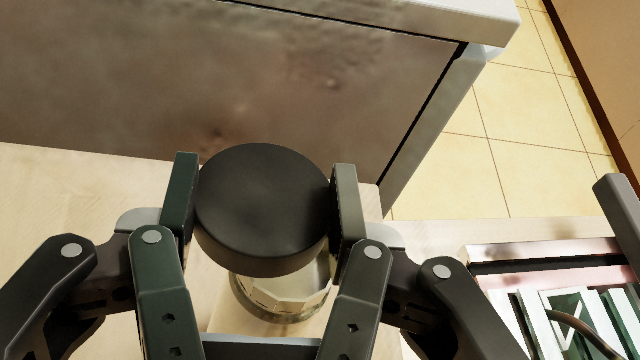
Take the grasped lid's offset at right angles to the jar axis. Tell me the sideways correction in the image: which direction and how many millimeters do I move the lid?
Right, 15.5 mm
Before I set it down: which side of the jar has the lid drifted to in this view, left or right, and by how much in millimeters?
Left, 15.5 millimeters
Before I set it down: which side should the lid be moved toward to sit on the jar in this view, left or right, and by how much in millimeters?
Right, 15.5 millimeters
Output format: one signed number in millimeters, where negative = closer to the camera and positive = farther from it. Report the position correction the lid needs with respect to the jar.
12.1
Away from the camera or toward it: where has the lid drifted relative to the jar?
Toward it
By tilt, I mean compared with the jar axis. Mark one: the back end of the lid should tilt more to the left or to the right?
right
